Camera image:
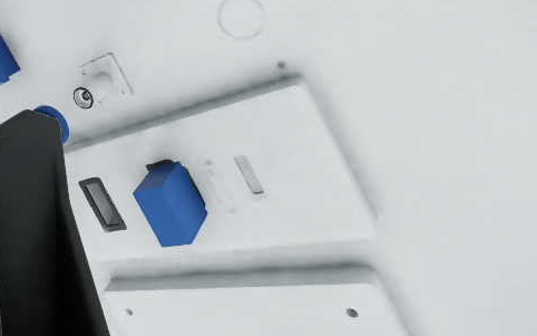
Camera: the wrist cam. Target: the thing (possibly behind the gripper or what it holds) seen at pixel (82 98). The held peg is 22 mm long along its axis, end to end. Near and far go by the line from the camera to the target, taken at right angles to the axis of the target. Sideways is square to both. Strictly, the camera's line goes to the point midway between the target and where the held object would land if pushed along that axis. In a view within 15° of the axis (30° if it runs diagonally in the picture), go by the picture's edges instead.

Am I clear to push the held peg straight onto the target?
Yes. It's lined up and straight, so push it straight on.
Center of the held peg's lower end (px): [50, 125]
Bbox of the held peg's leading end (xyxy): [32, 104, 70, 145]
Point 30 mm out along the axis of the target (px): [30, 139]
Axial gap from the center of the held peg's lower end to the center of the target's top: 20.2 mm
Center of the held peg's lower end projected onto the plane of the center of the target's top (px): [83, 99]
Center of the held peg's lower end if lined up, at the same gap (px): [49, 124]
